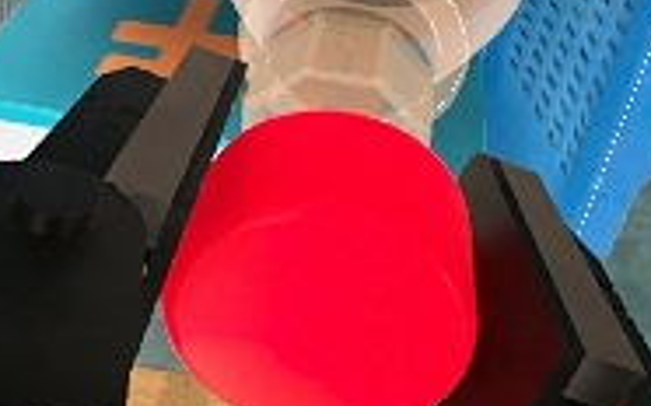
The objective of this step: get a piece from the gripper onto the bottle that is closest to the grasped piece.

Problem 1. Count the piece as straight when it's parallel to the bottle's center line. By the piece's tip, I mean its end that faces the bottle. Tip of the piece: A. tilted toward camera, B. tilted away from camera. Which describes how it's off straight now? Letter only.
B

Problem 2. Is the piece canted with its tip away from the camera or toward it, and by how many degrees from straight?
Tip away from the camera, 6°

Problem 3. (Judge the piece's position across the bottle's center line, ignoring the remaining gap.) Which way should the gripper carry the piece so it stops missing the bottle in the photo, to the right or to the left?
It should carry it to the left.
